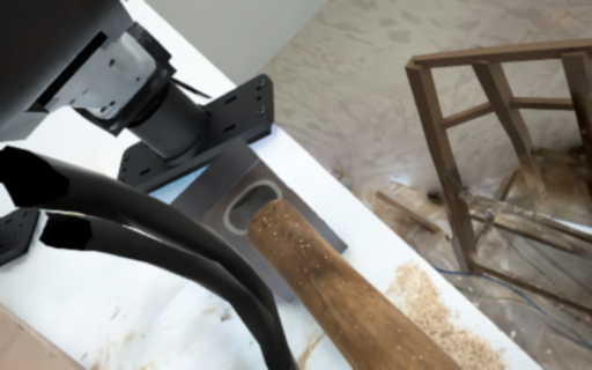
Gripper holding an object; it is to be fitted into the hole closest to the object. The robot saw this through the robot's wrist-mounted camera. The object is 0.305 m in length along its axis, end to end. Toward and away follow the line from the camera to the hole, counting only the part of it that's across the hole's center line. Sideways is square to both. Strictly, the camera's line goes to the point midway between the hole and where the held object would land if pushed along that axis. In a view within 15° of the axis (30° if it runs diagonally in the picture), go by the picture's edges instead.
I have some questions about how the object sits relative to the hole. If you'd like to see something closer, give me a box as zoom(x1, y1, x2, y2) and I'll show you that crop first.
zoom(170, 110, 430, 370)
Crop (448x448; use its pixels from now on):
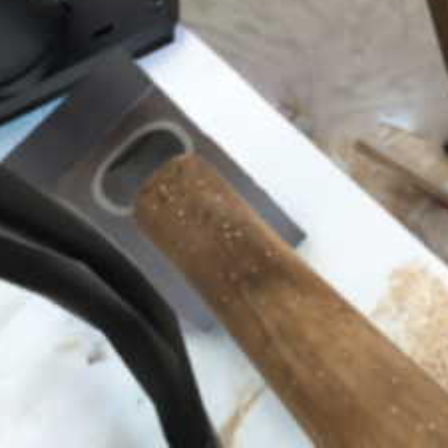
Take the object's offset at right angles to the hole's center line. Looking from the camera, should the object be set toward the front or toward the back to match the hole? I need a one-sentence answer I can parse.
It should be set toward the back.
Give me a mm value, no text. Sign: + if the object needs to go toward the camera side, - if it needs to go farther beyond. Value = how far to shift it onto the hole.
-2
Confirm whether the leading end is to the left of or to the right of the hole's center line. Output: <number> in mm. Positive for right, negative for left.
2
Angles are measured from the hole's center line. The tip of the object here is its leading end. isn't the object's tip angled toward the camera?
no
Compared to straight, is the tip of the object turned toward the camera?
No
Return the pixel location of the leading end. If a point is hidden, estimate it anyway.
(167, 190)
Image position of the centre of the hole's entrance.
(143, 168)
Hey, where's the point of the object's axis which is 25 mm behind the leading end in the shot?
(200, 227)
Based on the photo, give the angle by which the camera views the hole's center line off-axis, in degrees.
41.7
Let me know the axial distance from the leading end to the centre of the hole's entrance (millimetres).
17
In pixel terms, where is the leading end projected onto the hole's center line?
(165, 196)
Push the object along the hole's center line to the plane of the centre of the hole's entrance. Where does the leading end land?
(145, 162)
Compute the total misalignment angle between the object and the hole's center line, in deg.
8.1
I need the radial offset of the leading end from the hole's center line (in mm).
2
